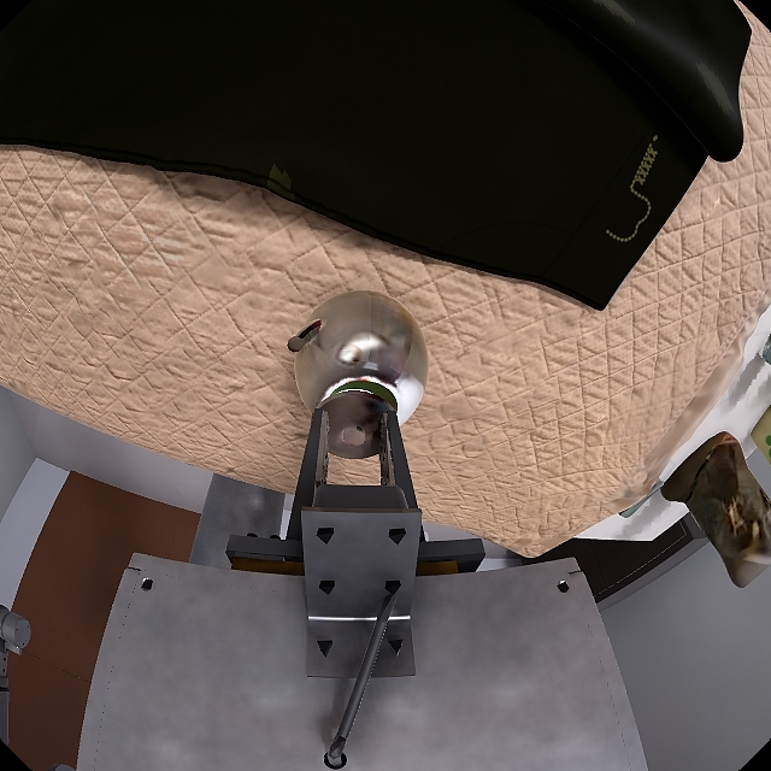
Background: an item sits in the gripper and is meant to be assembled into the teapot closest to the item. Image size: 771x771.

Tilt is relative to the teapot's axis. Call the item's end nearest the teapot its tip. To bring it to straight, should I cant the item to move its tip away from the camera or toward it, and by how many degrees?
Tip toward the camera, 4°
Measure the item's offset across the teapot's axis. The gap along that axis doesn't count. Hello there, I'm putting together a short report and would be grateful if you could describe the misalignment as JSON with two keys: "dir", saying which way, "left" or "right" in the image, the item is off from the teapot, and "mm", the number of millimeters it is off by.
{"dir": "left", "mm": 4.0}
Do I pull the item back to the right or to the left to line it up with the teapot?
right
